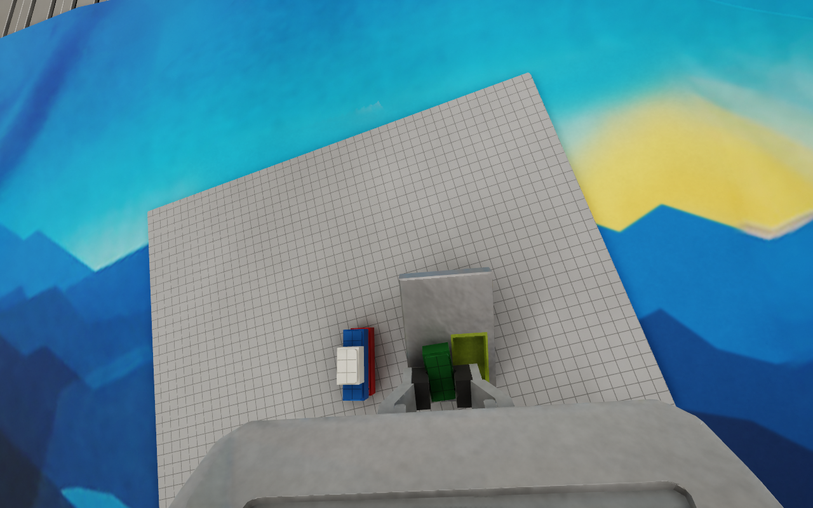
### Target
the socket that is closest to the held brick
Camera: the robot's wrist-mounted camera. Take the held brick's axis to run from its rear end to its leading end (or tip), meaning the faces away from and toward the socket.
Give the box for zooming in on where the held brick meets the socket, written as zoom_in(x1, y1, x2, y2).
zoom_in(350, 280, 530, 460)
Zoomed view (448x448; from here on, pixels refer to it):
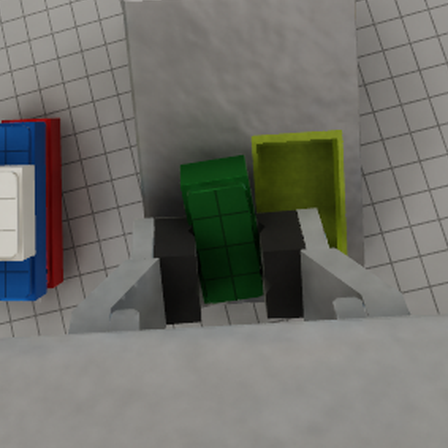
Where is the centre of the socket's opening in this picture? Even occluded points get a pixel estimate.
(300, 206)
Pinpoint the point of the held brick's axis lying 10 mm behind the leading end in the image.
(225, 242)
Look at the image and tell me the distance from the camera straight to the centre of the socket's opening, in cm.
21.1 cm
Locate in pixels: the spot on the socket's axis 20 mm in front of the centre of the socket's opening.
(314, 257)
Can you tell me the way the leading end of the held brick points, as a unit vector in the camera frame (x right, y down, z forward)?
[0.04, -0.22, 0.97]
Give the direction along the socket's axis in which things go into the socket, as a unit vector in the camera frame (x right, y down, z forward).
[0.04, -0.23, 0.97]
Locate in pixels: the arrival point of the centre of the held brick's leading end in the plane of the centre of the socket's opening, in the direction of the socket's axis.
(222, 214)
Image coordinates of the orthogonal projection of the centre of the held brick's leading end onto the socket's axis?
(301, 210)
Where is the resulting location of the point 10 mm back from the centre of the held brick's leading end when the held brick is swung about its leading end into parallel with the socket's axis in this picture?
(225, 242)
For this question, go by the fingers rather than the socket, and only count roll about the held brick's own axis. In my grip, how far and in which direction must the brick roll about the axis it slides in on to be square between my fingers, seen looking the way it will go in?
6° clockwise
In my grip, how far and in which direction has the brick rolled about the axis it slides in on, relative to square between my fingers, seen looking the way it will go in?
6° counterclockwise
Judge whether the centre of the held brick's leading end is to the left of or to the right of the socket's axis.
Left
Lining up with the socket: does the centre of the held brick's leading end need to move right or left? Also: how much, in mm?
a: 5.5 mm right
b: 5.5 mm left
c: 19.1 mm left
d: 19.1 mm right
d
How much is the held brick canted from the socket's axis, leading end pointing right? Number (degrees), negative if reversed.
0
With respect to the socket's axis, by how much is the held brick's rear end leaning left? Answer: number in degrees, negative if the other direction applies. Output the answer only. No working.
0
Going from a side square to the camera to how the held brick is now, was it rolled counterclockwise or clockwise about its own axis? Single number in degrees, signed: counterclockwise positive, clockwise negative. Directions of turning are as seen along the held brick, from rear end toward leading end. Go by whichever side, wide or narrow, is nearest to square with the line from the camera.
4
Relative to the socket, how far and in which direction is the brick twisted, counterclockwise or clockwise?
It's twisted 6° counterclockwise.
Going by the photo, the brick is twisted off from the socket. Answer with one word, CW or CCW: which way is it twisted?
CCW
